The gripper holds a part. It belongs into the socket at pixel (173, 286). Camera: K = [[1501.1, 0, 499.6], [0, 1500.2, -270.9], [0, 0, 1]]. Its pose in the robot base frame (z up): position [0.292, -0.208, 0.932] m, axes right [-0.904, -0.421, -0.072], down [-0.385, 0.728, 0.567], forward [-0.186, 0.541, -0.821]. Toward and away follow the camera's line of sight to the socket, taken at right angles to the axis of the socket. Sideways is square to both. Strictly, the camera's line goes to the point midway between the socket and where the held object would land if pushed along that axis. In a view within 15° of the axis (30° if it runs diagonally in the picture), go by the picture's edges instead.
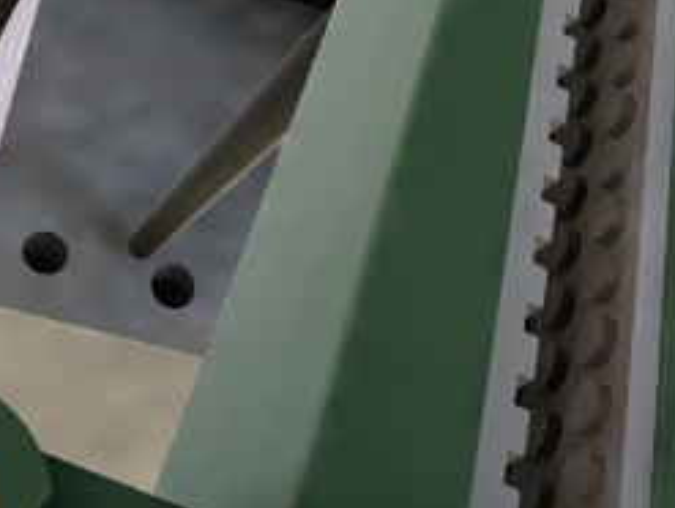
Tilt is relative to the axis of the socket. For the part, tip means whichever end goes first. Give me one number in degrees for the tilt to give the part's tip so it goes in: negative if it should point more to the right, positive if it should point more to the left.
-5.8°

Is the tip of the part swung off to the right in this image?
No.

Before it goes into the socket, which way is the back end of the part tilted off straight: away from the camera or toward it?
The back end is tilted 4.0° toward the camera.
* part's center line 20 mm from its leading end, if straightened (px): [200, 159]
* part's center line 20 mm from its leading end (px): [207, 178]
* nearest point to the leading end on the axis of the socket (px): [177, 280]
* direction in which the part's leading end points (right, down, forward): [-0.54, 0.61, 0.58]

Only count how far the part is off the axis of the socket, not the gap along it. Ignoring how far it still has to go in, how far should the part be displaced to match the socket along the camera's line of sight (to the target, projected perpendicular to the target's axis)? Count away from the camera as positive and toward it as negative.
-0.7 mm

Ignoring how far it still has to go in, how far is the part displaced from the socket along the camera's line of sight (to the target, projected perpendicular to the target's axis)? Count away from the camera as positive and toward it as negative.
+0.7 mm

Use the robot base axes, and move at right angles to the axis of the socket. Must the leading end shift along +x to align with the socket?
no

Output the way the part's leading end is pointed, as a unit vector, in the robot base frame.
[0.15, 0.98, -0.10]
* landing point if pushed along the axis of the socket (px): [135, 253]
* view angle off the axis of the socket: 35.1 degrees

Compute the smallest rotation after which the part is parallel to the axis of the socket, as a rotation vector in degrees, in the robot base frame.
[6, 0, 4]

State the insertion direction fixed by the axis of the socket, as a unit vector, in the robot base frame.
[0.07, 1.00, 0.00]
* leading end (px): [139, 247]
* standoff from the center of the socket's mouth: 1.4 mm

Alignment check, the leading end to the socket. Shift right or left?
right

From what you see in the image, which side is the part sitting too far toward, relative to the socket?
The left
